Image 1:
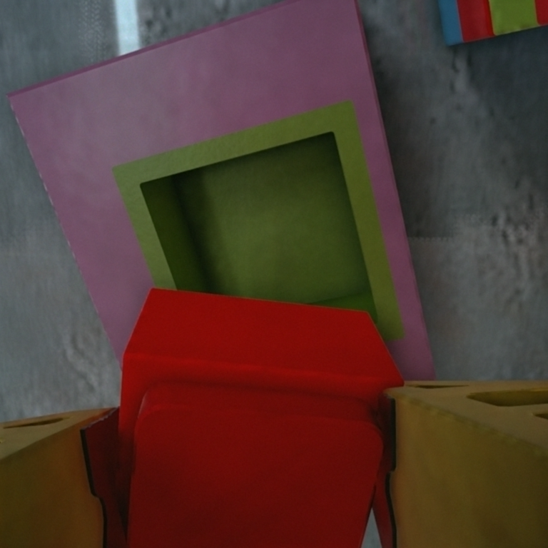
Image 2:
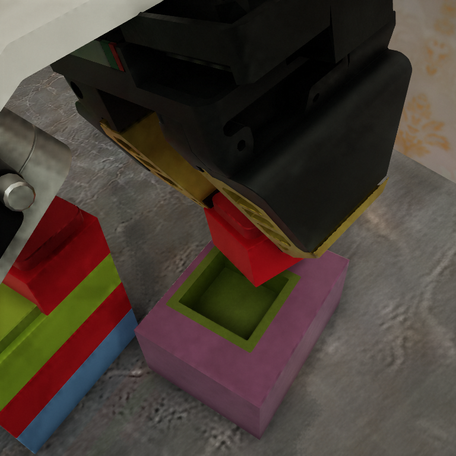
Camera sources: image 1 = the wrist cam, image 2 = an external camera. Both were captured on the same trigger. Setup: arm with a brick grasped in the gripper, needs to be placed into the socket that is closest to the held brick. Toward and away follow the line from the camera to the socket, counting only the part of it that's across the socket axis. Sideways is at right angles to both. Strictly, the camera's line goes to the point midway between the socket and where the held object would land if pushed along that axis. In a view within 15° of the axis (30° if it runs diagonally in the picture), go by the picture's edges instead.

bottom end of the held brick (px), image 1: [247, 393]
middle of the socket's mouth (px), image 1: [260, 254]
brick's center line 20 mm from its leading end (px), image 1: [249, 488]
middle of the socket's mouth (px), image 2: [234, 290]
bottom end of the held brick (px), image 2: [266, 245]
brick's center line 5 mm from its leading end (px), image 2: [265, 235]
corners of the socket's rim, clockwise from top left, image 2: [223, 247], [289, 279], [247, 340], [178, 301]
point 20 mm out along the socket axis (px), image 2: [232, 260]
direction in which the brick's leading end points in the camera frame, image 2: [0.19, 0.75, 0.64]
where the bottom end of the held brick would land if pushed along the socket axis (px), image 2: [266, 265]
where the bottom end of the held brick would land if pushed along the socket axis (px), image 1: [262, 350]
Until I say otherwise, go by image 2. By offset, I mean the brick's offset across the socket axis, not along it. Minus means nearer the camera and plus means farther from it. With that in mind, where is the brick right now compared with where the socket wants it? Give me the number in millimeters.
+12 mm
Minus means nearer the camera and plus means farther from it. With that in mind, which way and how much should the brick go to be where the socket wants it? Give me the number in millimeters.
-12 mm
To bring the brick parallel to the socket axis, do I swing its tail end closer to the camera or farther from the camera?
closer
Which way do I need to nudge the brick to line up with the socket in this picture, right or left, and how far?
Left, 13 mm
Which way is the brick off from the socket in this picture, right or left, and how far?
Right, 13 mm
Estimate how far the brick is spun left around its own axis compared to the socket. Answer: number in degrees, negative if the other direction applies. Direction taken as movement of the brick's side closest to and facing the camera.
24.2
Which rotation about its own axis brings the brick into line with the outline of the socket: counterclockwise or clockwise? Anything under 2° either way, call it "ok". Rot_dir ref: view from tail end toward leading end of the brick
counterclockwise
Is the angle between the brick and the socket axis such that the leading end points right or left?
right
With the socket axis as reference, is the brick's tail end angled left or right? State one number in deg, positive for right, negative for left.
-8.0
